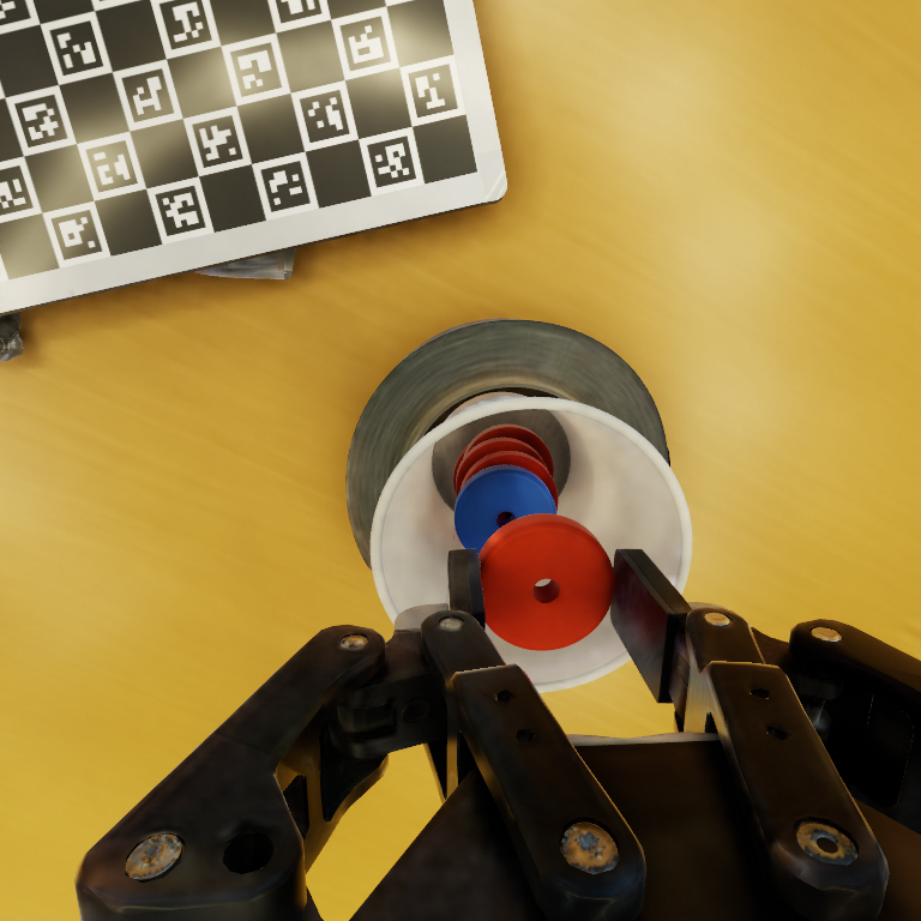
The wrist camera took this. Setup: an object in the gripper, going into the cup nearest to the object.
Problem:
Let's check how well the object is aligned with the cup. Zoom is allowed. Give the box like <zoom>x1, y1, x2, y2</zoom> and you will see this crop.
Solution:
<zoom>210, 310, 780, 880</zoom>
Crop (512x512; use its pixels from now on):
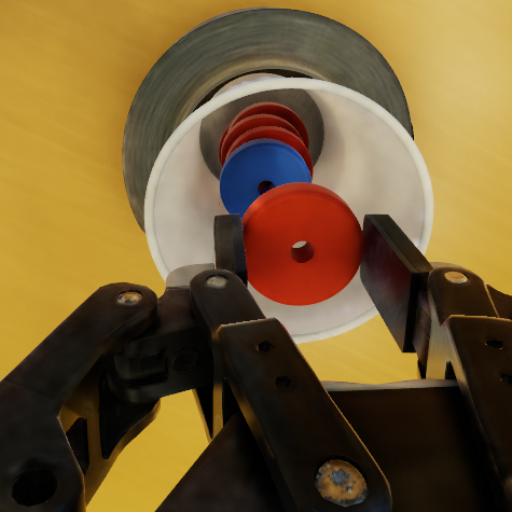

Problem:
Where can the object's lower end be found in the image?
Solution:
(296, 237)

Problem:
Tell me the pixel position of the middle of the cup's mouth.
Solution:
(289, 221)

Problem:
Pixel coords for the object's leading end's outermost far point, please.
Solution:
(313, 287)

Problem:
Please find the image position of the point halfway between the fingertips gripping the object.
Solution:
(299, 242)

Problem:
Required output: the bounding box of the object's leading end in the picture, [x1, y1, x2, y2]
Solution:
[236, 180, 356, 290]

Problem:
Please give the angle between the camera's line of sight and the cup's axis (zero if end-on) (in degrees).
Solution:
25°

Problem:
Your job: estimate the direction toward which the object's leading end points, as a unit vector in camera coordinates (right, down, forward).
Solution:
[-0.04, -0.26, 0.96]

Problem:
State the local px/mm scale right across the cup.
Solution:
3.2

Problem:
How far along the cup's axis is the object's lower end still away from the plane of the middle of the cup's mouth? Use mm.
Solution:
3 mm

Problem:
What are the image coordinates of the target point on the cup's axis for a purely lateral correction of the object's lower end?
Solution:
(290, 224)

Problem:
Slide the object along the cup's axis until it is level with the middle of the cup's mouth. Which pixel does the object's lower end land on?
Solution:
(295, 233)

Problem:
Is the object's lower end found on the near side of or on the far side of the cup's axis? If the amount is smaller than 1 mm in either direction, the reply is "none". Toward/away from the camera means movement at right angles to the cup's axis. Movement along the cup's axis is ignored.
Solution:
far side

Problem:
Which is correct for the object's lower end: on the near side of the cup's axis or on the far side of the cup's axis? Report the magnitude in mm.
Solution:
far side, 5 mm
